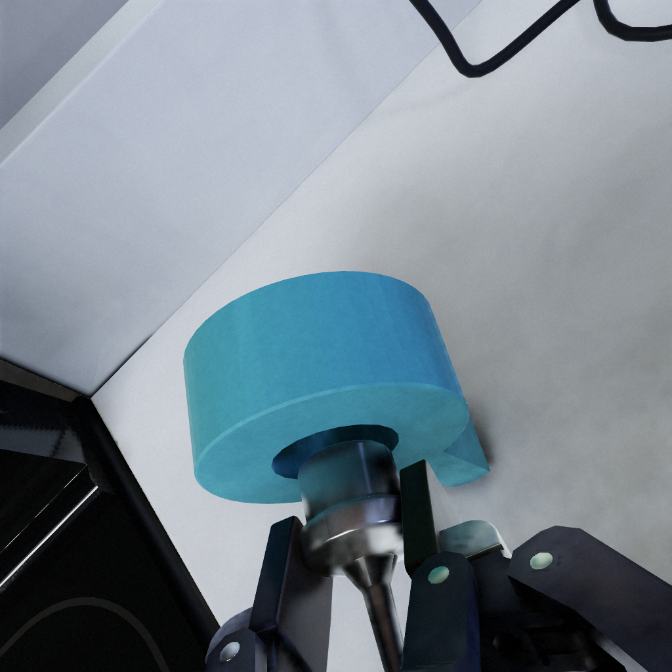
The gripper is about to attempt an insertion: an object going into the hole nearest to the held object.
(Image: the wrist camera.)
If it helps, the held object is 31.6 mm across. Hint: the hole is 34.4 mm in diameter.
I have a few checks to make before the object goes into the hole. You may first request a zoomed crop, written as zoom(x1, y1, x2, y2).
zoom(140, 282, 530, 672)
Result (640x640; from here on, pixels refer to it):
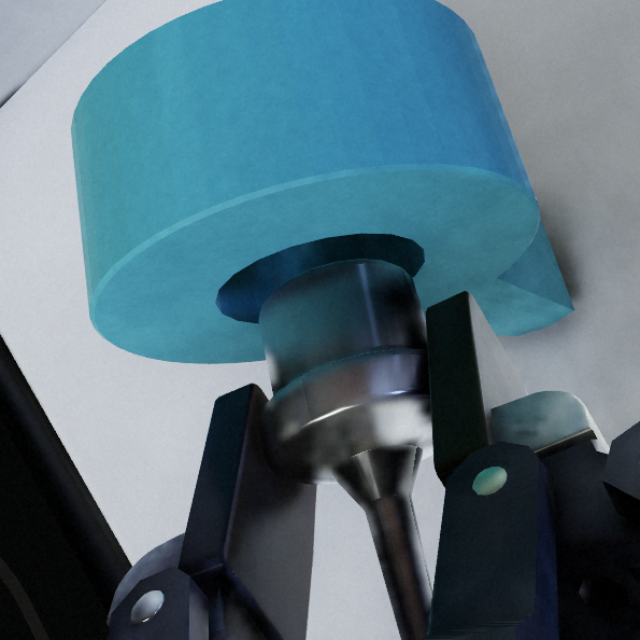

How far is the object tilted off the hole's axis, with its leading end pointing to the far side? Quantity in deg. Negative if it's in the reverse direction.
7

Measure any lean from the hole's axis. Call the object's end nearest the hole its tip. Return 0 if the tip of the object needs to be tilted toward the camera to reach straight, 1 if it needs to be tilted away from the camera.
0

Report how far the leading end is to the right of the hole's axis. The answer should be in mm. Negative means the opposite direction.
1.6

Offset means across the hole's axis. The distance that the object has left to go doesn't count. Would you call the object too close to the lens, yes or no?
No

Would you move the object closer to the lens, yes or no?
Yes

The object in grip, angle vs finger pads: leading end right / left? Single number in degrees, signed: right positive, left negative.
1

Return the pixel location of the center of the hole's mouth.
(321, 282)

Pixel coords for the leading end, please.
(335, 297)

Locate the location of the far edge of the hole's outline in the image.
(330, 316)

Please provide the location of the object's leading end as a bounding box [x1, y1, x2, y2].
[257, 255, 411, 336]

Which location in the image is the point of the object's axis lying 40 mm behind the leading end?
(401, 554)

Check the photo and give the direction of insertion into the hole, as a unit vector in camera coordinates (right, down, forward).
[-0.22, -0.83, 0.52]

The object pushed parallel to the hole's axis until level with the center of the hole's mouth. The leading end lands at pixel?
(332, 285)

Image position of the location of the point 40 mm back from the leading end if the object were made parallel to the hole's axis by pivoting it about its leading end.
(398, 561)
